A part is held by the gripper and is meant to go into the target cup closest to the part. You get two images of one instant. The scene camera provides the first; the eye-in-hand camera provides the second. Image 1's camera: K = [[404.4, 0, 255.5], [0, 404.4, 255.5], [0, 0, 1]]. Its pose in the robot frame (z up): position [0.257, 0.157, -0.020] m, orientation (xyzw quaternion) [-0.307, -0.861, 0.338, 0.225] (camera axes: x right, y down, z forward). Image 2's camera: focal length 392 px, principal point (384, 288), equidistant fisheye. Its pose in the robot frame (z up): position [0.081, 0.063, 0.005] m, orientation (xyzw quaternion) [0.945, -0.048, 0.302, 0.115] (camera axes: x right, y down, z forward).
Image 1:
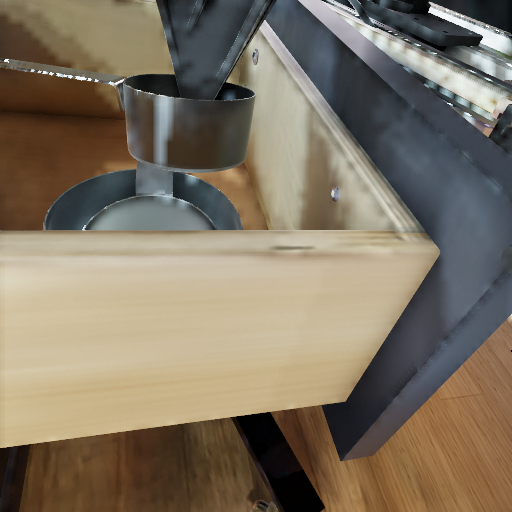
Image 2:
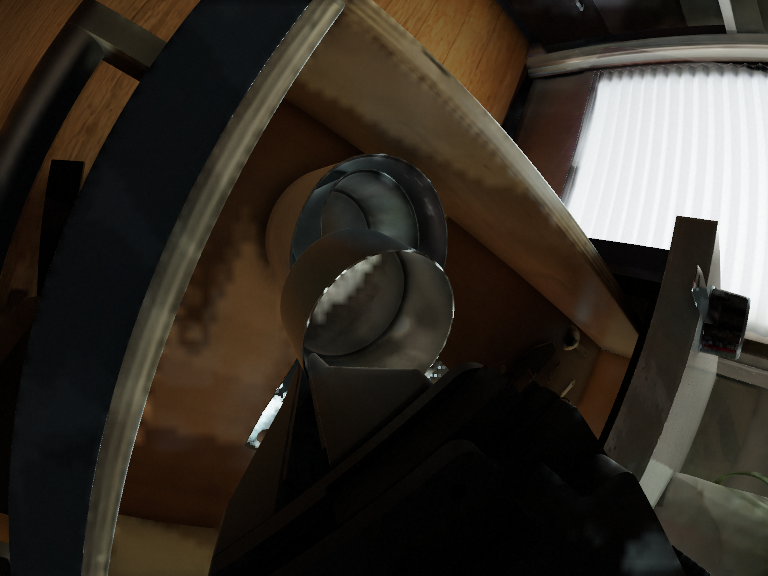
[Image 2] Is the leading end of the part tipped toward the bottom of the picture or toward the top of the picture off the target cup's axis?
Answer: Up
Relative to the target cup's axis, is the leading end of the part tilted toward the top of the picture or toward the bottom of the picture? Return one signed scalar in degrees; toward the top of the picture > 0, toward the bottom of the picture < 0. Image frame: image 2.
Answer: +12
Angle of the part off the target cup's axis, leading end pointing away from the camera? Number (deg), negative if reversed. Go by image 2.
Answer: +2
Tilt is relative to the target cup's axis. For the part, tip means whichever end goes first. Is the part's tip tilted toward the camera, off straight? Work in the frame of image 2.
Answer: No.
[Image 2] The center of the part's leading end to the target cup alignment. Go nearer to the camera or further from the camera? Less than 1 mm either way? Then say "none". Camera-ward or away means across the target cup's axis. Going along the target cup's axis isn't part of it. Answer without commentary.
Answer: Further
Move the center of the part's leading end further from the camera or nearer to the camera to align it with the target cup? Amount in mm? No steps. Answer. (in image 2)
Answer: Further, 20.6 mm
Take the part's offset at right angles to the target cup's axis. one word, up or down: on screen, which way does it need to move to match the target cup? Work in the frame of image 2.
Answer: up
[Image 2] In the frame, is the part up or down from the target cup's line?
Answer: It's down from the line in the frame.
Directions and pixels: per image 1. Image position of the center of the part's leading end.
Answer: (187, 154)
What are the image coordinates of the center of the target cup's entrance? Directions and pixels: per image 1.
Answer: (152, 222)
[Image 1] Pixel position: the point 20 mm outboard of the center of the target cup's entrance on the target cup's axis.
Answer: (152, 184)
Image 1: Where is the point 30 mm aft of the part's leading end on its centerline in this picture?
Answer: (190, 85)
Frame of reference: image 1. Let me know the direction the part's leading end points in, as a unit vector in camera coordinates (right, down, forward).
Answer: [-0.13, 0.85, 0.51]
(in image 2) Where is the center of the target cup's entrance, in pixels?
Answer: (376, 249)
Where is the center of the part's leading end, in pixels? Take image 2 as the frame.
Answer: (347, 296)
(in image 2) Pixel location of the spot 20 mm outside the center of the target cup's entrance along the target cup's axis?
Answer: (404, 254)
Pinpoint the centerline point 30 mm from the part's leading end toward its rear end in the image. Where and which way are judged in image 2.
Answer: (387, 334)
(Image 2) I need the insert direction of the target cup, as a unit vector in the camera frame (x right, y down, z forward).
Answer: [-0.58, -0.19, 0.79]
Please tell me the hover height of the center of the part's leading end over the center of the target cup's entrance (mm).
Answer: 19.8 mm
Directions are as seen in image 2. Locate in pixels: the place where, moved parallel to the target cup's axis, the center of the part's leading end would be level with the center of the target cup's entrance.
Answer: (323, 286)
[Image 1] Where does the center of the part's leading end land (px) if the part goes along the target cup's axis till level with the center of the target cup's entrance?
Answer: (184, 190)
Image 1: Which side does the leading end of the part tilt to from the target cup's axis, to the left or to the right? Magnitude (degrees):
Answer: Right, 1°
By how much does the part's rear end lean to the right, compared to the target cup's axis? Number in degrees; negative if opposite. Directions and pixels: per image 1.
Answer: -1
